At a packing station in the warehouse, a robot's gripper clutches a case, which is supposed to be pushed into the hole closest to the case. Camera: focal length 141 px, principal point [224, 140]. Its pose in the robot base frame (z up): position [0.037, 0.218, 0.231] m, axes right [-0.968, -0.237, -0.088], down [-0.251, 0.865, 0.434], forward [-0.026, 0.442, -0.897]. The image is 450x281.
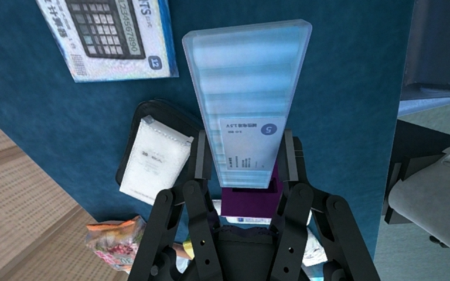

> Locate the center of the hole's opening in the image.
[254, 184]

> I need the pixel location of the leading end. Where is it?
[243, 182]

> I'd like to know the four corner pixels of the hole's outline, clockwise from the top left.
[231, 176], [275, 177], [278, 193], [231, 191]

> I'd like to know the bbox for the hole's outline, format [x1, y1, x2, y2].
[231, 176, 278, 193]

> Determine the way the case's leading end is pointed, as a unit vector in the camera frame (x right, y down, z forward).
[0.10, 0.68, 0.73]

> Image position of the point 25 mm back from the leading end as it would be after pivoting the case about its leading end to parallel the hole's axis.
[244, 176]

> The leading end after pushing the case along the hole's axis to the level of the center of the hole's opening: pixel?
[243, 185]

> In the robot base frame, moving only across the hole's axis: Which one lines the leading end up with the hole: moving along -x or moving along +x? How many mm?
13.0 mm -x

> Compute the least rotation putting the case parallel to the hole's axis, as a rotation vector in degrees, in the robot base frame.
[-12, -4, -1]

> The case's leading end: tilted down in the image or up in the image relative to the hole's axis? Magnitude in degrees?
13° down

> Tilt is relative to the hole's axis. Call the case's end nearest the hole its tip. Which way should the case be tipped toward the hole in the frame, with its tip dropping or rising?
rising

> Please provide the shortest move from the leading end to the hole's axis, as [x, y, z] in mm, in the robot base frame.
[-13.0, -5.1, -1.8]

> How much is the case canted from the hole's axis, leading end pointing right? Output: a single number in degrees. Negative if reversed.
1

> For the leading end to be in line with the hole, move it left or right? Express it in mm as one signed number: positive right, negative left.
14.0

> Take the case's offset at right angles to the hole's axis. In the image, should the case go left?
No
